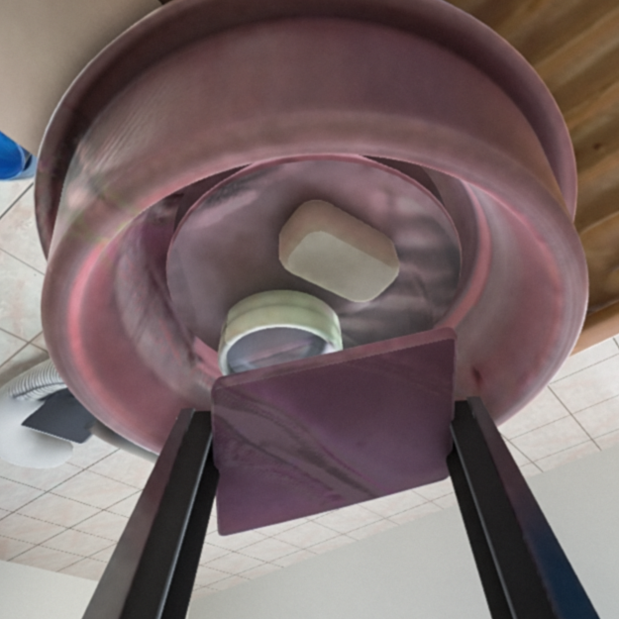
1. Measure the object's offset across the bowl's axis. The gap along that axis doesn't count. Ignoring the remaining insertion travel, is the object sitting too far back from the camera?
Yes.
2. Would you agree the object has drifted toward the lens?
No
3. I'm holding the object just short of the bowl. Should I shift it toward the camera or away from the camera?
I should shift it toward the camera.
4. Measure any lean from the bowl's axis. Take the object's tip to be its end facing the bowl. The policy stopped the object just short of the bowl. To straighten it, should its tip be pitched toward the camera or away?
Its tip should be pitched toward the camera.
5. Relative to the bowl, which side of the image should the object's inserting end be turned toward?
Left
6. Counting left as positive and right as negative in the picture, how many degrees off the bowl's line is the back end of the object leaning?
2.6°
